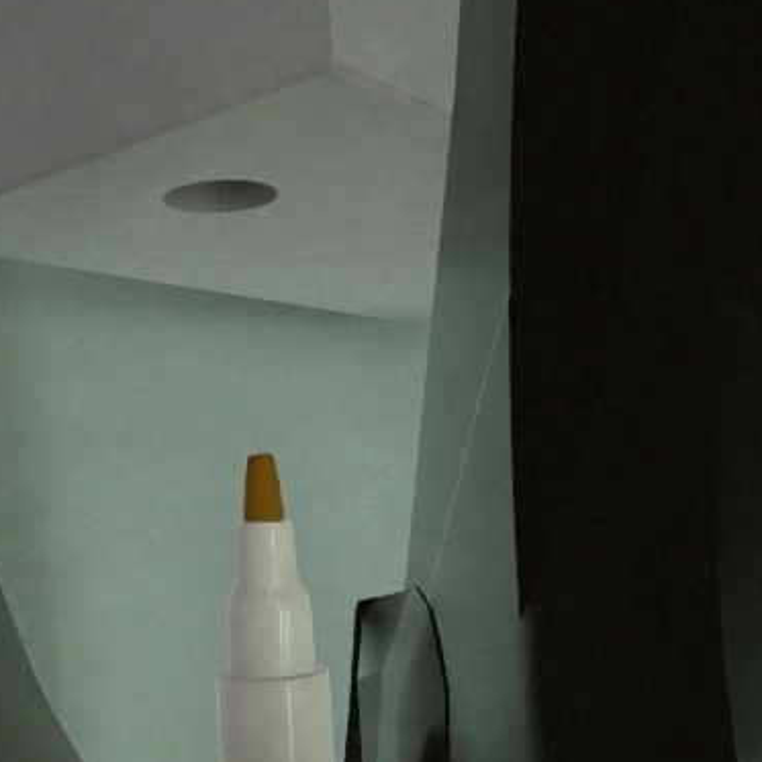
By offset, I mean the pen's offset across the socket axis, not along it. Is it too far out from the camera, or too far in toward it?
Too far out from the camera, 2.6 mm.
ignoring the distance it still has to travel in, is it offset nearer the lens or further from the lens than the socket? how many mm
further from the lens, 2.6 mm
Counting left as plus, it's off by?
-2.0 mm
